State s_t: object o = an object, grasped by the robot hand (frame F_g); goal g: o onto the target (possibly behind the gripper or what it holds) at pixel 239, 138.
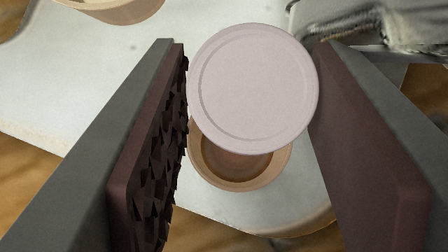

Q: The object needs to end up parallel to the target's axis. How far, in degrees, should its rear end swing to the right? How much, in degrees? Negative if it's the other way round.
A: 0

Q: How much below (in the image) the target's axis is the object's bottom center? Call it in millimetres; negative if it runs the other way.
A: -8

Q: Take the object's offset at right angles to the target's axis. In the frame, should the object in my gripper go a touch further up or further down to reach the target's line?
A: down
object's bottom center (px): [251, 92]
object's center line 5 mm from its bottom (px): [252, 87]
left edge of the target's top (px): [184, 138]
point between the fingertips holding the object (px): [249, 87]
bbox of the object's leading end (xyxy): [188, 30, 314, 155]
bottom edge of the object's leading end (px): [251, 155]
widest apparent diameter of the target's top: 109 px
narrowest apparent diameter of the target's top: 106 px
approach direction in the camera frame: [0.01, 0.09, 1.00]
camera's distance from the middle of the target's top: 9.3 cm

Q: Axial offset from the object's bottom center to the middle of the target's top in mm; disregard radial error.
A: Hard to tell when looking along the axis: about 0 to 8 mm. A look from the side would help.
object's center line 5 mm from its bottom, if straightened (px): [252, 87]
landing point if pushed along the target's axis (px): [249, 97]
